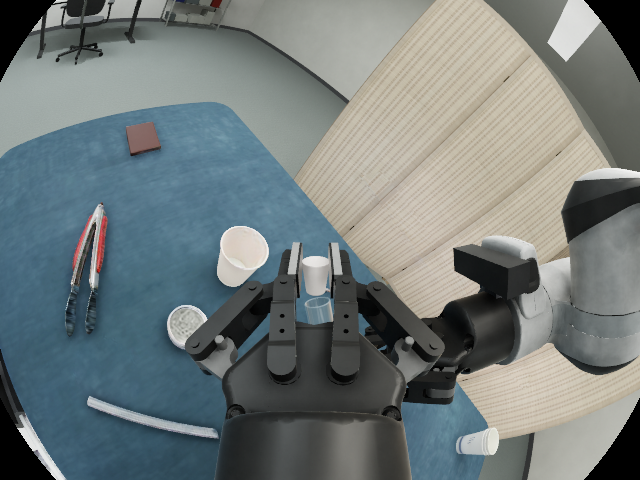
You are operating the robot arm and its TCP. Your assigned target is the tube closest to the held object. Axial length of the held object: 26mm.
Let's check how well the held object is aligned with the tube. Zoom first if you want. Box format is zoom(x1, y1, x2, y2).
zoom(250, 240, 350, 340)
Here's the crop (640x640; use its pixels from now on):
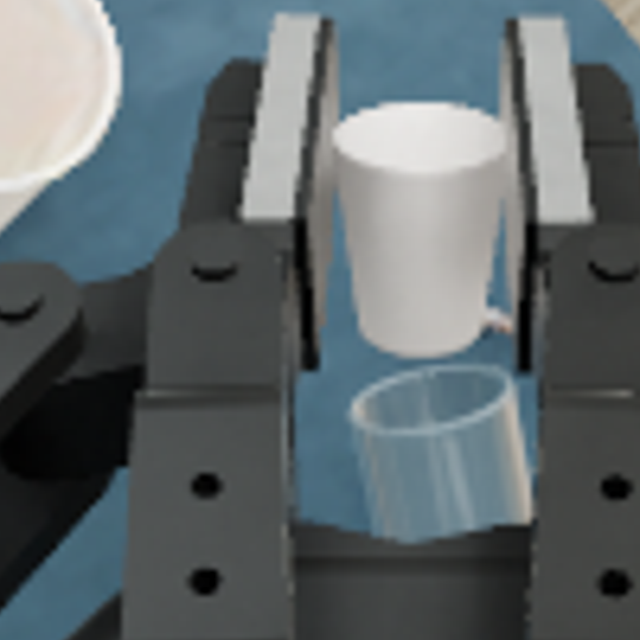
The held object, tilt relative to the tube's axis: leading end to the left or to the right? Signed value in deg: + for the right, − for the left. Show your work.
Leading end at (420, 328)
20 mm back along its center line: (421, 181)
If it were straight, that would be at (391, 174)
The difference has a component of 28.1 px to the right
At about 8.39 px/mm, that's 28.1 / 8.39 = 3.3 mm
Its rear end leans asin(3.3 / 20) = 9° that way, so its leading end points to the left
Answer: -9
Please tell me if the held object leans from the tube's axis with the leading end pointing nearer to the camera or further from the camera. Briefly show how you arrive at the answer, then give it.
If it were straight, the held object would be seen about 71° from end-on
It's seen about 61° from end-on
Its rear end leans 71 - 61 = 10° nearer to the camera, so its leading end points further from the camera
Answer: Further
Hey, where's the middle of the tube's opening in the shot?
(430, 394)
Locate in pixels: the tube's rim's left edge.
(356, 408)
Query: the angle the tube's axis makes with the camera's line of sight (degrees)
68 degrees
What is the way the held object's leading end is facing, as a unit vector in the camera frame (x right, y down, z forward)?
[-0.01, 0.95, 0.30]
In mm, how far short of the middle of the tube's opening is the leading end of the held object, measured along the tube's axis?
8.9 mm
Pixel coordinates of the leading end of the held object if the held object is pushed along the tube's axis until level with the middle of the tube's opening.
(433, 394)
